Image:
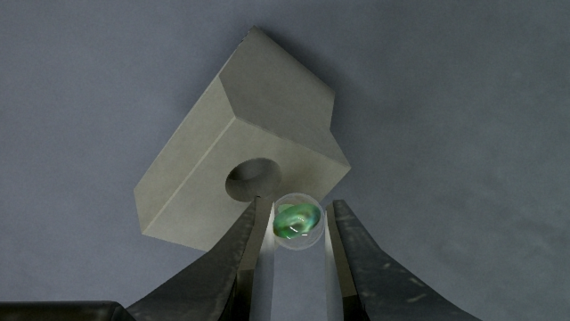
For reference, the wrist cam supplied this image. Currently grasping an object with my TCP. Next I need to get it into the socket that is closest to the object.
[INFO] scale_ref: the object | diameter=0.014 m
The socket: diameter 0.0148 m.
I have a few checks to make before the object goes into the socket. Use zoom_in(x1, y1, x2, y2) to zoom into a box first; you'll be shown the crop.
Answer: zoom_in(220, 120, 400, 300)
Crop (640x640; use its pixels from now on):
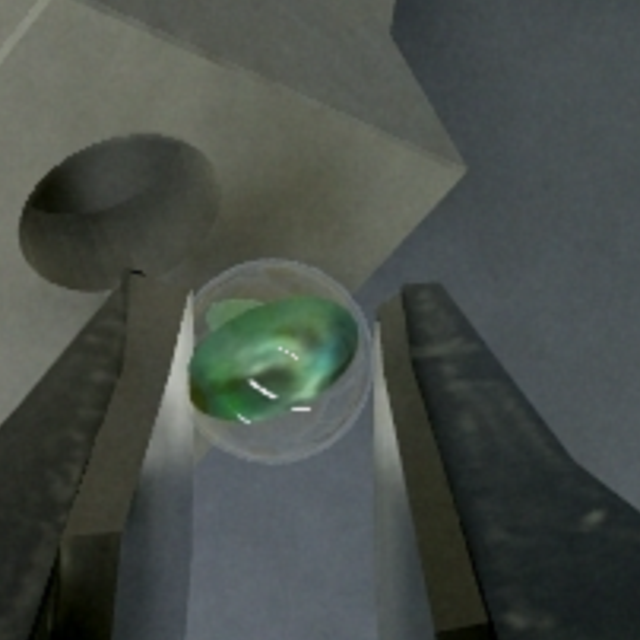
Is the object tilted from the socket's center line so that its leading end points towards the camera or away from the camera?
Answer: Towards
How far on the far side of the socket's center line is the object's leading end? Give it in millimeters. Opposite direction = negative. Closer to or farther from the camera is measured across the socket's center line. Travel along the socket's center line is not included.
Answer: 7
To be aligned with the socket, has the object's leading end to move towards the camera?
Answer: Yes
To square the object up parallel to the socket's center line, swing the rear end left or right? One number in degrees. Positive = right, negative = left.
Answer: 0
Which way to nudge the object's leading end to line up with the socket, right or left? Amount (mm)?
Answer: Left, 6 mm
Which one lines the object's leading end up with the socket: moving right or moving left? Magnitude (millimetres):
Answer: Left, 6 mm
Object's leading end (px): (240, 287)
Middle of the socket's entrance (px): (121, 215)
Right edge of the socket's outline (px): (218, 174)
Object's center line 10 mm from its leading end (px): (287, 394)
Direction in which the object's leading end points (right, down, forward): [-0.32, -0.69, 0.66]
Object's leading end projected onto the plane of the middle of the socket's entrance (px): (221, 243)
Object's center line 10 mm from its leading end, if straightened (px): (285, 389)
